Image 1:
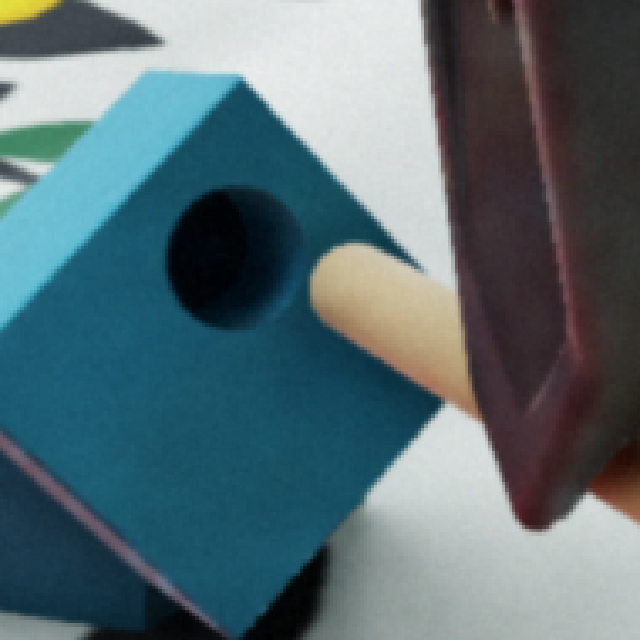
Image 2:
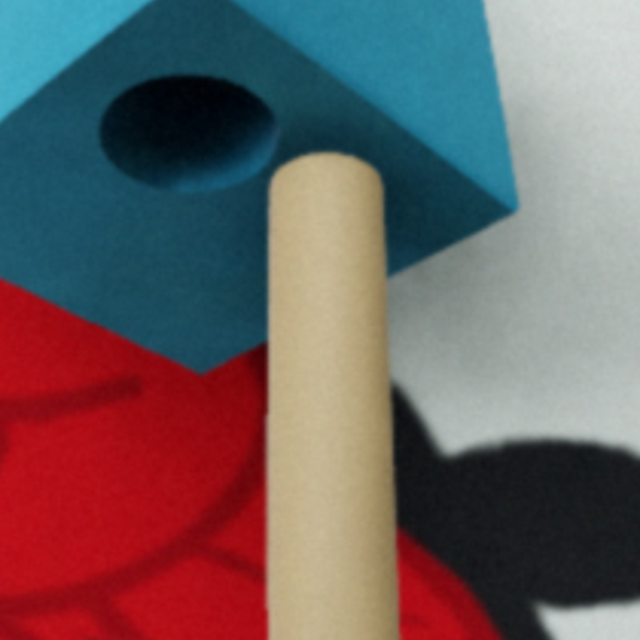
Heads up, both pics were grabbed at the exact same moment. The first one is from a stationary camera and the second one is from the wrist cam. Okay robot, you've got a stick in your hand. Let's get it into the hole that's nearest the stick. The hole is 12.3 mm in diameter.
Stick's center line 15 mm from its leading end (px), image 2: (328, 379)
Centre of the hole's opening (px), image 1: (237, 258)
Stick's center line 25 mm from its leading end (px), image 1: (467, 354)
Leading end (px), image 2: (326, 179)
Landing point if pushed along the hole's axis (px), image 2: (325, 159)
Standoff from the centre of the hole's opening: 2 mm

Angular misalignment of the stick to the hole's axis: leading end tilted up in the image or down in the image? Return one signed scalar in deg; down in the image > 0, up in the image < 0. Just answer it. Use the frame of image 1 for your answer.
-6

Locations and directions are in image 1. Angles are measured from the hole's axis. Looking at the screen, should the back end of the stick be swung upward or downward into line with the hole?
upward
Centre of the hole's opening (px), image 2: (188, 136)
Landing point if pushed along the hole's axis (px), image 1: (341, 283)
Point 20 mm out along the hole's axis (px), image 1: (325, 282)

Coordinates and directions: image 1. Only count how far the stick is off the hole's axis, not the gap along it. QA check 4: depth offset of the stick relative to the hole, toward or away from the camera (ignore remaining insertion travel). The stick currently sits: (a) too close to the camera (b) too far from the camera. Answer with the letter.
b
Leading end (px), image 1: (349, 285)

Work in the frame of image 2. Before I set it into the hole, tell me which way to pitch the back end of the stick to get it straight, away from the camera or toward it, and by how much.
Toward the camera by 6°

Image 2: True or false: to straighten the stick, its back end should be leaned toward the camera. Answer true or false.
true
